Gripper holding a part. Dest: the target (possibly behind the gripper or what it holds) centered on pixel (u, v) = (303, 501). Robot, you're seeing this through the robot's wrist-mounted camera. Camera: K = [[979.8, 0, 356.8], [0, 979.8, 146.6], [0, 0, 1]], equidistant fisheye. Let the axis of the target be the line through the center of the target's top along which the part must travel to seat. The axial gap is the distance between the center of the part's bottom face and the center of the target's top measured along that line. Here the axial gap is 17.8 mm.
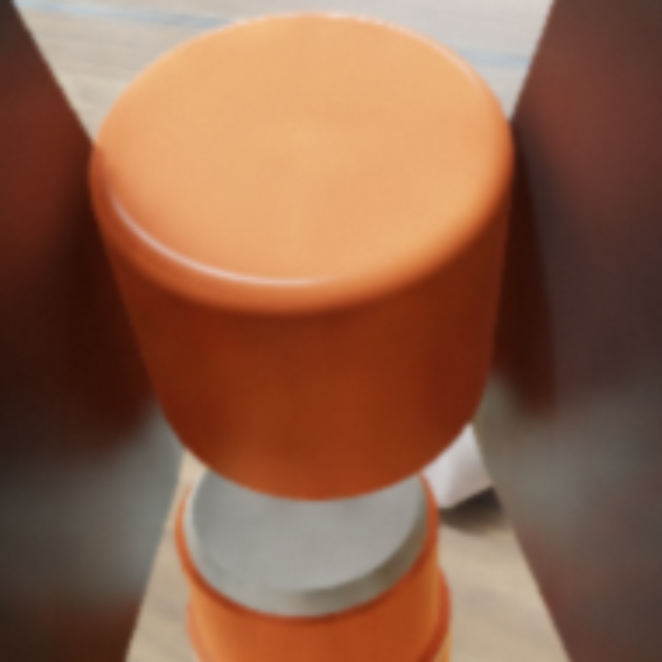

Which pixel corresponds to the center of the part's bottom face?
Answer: (320, 349)
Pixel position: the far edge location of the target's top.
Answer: (295, 418)
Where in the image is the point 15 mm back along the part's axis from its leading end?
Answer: (307, 226)
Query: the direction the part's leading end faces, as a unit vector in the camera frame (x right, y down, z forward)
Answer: [0.03, 0.72, 0.69]
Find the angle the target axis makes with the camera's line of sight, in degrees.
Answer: 42
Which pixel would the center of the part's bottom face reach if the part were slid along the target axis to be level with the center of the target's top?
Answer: (334, 497)
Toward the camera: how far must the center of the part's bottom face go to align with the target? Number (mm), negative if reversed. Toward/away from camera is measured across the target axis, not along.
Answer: 0
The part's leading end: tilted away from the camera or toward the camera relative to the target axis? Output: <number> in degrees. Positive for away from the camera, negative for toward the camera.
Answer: 16
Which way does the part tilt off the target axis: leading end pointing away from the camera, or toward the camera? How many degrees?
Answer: 16 deg away
